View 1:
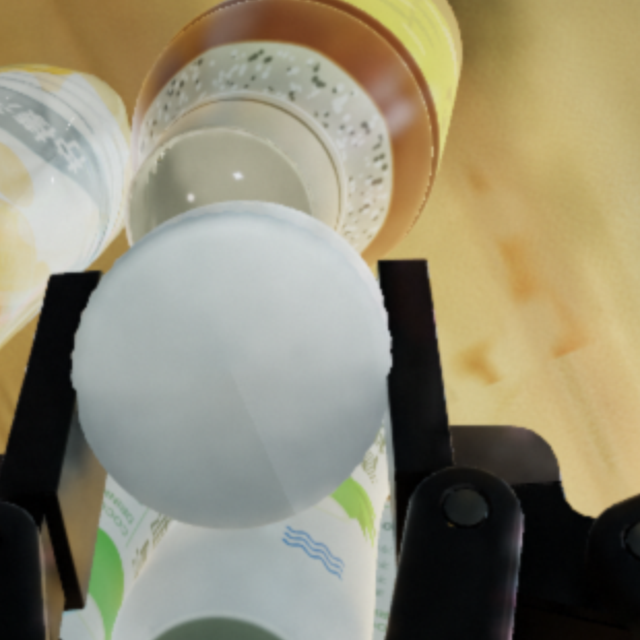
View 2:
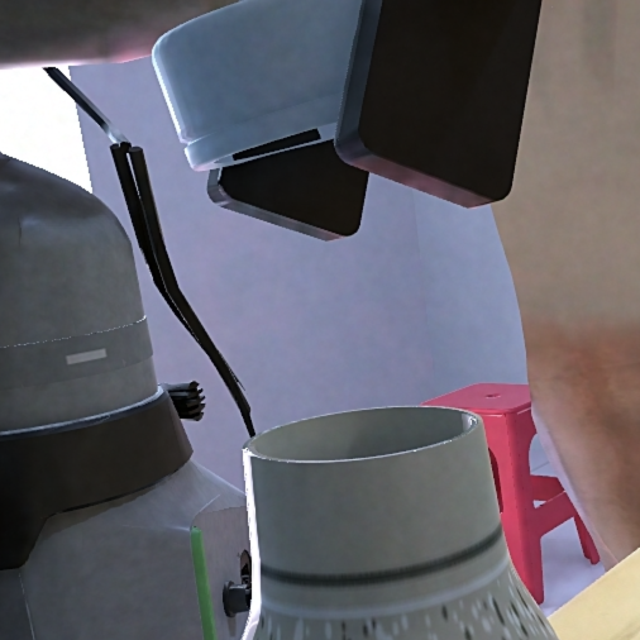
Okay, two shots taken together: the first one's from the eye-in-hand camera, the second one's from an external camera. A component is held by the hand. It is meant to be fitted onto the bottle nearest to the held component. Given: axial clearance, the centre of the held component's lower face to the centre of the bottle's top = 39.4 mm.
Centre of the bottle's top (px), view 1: (222, 219)
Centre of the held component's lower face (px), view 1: (244, 348)
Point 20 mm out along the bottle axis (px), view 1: (192, 255)
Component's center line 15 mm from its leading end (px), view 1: (231, 371)
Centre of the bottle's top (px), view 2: (365, 431)
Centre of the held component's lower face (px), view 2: (334, 131)
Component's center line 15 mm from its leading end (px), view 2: (295, 18)
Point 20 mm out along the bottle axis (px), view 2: (345, 283)
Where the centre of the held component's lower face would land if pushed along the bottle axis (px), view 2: (371, 411)
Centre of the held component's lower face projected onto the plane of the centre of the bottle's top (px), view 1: (293, 260)
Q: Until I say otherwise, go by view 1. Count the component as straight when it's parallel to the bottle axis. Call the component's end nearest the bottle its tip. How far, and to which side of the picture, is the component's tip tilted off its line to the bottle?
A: 6° to the left
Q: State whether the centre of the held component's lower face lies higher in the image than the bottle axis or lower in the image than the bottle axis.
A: Lower
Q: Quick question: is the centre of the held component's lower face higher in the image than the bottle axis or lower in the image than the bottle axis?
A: Lower
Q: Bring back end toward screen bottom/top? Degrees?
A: Toward screen bottom, 10°
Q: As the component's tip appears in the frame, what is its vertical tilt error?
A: Tip tilted down
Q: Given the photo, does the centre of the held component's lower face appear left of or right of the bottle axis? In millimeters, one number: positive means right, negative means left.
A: +11.4
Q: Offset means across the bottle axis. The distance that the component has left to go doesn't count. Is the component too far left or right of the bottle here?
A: right
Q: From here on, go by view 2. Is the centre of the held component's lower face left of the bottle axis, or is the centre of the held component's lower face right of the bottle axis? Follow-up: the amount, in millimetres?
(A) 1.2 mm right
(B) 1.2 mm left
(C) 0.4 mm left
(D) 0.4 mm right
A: A
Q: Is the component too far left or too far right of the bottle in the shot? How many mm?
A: Right, 1.2 mm
